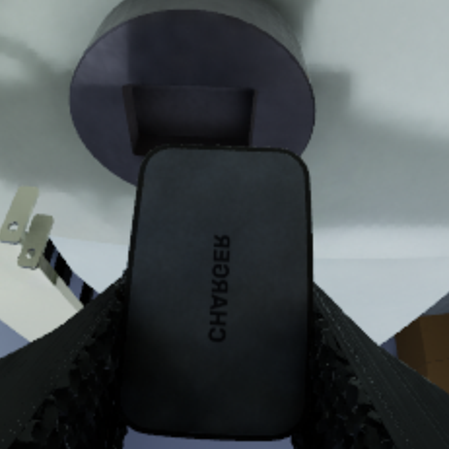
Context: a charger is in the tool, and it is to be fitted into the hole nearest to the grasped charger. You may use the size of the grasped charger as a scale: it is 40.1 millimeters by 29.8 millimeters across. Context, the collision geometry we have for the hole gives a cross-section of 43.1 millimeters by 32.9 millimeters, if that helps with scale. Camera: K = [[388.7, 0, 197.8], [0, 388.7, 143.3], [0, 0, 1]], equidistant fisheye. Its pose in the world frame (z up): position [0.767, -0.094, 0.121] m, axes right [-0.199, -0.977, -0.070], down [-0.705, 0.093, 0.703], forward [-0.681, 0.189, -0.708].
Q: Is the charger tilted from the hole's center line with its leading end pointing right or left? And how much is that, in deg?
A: Left, 0.9 degrees
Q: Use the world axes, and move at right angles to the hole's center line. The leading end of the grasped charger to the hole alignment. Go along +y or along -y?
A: +y
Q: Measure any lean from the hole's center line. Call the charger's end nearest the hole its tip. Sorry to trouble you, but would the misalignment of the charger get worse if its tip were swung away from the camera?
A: No
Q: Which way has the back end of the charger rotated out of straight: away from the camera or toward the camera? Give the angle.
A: Away from the camera, 17.1°
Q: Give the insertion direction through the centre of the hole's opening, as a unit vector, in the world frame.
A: [0.00, 0.00, -1.00]
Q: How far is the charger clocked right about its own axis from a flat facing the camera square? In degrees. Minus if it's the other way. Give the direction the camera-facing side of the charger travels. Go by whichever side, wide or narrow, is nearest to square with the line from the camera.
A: +0.5
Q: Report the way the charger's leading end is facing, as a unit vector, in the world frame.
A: [0.29, -0.06, -0.96]
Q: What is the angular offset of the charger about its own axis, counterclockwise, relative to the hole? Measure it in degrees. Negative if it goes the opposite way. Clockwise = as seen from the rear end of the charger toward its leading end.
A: +0.5
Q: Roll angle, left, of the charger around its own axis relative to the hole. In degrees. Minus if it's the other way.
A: +0.5
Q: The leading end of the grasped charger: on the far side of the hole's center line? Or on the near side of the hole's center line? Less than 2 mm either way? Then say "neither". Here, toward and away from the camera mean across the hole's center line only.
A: Near side
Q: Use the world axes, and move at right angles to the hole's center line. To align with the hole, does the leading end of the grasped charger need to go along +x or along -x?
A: -x
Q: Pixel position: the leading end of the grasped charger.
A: [224, 169]
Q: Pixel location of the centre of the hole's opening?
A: [189, 125]
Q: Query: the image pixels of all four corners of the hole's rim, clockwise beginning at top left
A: [120, 84], [258, 88], [249, 161], [133, 155]
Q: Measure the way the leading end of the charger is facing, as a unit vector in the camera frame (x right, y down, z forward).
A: [0.06, -0.88, 0.47]
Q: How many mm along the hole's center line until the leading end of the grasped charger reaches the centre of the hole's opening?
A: 27.2 mm
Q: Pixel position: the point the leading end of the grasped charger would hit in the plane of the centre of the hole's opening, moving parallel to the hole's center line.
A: [226, 106]
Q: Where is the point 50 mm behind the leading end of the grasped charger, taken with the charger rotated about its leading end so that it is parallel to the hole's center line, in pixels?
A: [216, 356]
